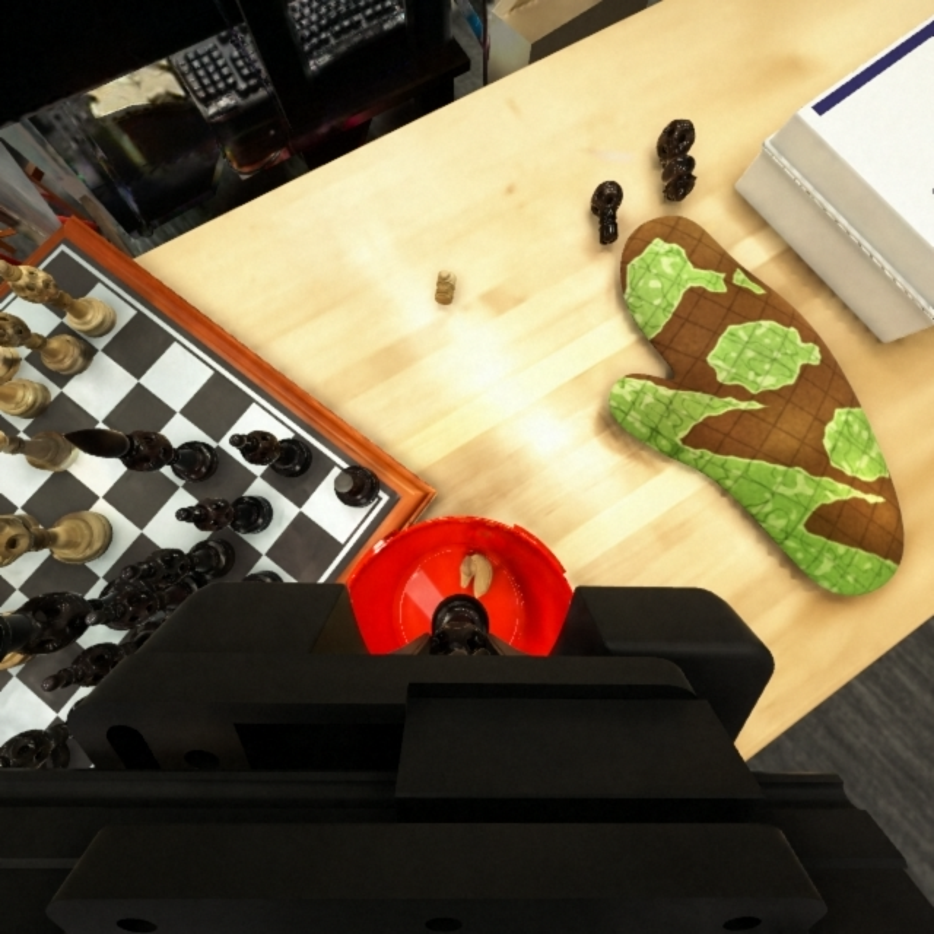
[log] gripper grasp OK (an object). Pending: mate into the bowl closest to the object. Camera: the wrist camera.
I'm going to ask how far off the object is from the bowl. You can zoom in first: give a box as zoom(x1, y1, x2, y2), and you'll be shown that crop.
zoom(240, 430, 730, 920)
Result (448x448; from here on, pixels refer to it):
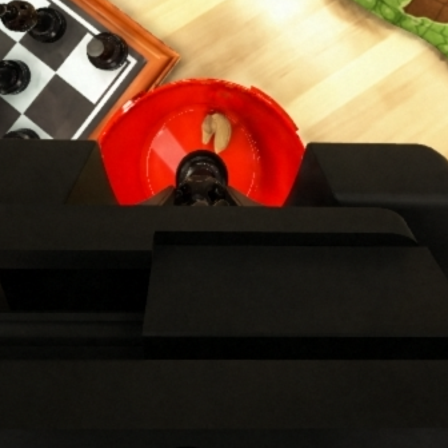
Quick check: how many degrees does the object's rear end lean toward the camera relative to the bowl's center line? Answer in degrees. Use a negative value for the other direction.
1
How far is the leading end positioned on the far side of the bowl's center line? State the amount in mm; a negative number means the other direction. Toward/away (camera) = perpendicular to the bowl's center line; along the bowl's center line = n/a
-12.6
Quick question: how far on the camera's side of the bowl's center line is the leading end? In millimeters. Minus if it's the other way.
12.6
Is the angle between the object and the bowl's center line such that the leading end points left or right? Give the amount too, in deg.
0°
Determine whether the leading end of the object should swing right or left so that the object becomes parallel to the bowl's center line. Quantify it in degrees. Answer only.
0°
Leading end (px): [201, 177]
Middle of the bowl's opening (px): [200, 198]
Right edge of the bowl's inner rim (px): [315, 194]
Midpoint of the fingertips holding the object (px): [198, 193]
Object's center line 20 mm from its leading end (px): [202, 188]
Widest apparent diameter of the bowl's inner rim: 245 px
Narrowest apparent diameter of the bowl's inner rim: 228 px
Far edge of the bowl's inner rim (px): [203, 328]
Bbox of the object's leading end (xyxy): [175, 149, 228, 206]
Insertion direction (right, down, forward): [-0.03, 0.15, 0.99]
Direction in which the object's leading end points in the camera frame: [-0.03, 0.16, 0.99]
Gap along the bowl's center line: 3.4 mm
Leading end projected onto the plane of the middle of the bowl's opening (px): [201, 175]
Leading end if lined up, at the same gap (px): [200, 200]
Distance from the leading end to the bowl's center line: 12.6 mm
